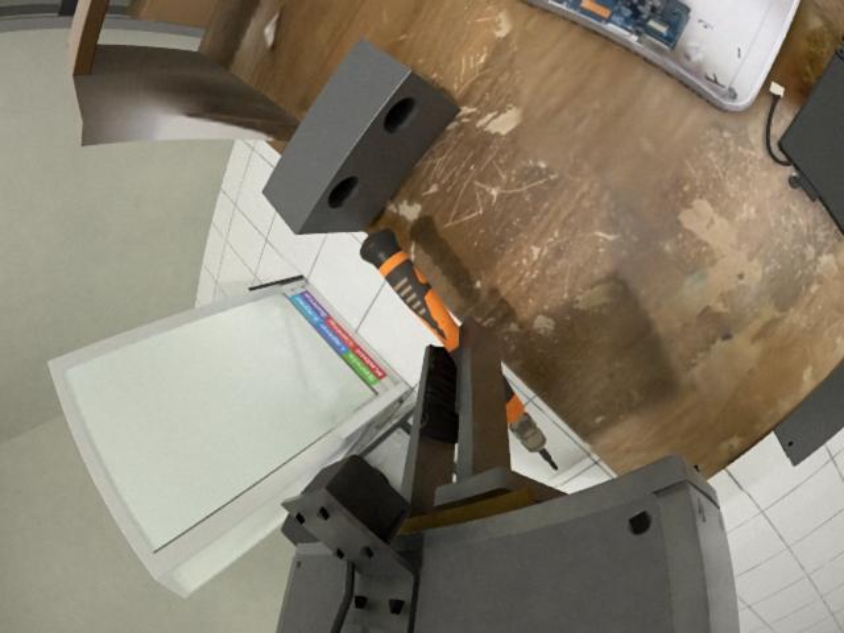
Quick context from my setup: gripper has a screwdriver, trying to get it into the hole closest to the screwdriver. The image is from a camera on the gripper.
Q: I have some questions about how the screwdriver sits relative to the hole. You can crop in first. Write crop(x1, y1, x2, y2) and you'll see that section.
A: crop(280, 120, 540, 380)
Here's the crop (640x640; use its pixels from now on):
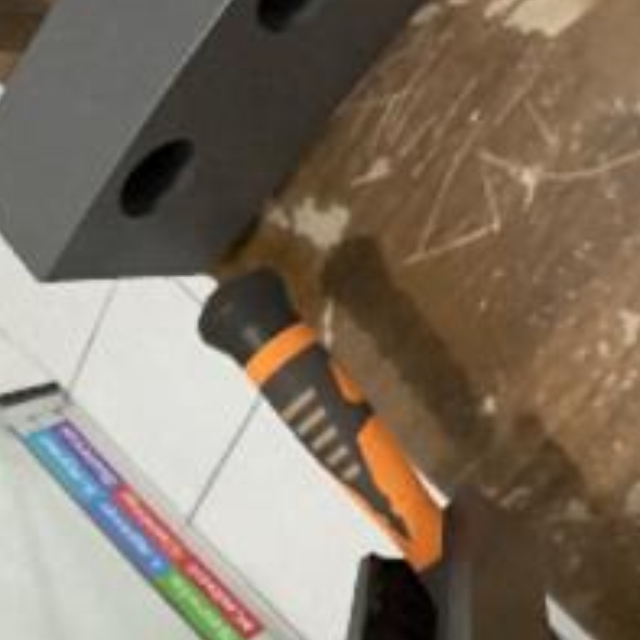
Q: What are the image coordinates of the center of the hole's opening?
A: (160, 179)
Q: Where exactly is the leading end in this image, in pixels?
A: (223, 284)
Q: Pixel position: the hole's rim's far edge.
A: (177, 197)
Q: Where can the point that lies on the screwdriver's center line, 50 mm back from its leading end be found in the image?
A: (383, 482)
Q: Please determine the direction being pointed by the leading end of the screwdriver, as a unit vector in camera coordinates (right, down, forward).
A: [-0.62, -0.78, 0.01]
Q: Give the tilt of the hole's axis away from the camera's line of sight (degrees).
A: 59°
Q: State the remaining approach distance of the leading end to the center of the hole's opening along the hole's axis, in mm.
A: 30.2 mm
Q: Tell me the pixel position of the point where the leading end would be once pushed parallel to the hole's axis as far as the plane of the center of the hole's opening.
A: (136, 189)
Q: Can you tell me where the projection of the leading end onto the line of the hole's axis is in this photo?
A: (248, 272)
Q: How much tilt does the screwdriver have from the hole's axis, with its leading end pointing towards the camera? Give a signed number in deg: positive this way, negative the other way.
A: 8
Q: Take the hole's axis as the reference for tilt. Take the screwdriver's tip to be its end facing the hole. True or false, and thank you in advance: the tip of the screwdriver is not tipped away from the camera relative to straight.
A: True
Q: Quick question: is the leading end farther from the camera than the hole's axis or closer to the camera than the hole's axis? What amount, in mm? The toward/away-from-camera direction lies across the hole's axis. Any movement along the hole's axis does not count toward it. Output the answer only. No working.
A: closer, 3.8 mm
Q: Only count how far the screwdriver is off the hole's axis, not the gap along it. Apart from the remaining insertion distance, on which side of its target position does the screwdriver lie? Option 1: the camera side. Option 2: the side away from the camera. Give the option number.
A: 1
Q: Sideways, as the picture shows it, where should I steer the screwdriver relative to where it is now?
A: Further right
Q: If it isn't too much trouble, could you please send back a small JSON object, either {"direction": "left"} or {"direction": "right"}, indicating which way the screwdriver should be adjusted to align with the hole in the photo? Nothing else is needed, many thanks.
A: {"direction": "right"}
